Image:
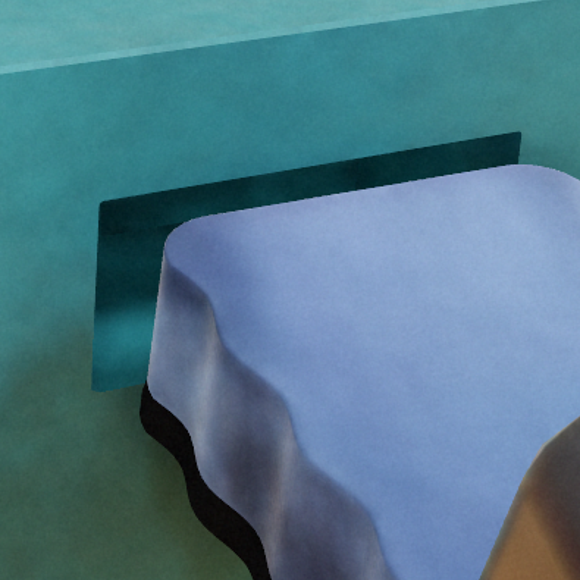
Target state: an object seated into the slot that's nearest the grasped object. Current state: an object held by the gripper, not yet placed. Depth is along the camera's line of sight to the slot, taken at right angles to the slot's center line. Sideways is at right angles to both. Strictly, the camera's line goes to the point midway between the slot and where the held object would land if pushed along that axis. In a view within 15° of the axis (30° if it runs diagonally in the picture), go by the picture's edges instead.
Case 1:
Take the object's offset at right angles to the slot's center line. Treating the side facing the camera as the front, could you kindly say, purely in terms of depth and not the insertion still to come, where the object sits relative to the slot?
In front of it
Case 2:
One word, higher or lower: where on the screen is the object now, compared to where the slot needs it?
higher
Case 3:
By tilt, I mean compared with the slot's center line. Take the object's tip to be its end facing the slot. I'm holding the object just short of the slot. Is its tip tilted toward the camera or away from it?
Toward the camera.
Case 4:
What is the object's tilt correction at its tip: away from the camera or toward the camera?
The tip needs 6° away from the camera.
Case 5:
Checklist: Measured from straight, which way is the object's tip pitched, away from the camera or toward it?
The tip is pitched 6° toward the camera.
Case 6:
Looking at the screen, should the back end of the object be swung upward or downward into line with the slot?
upward
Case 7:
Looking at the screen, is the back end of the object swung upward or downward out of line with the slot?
downward
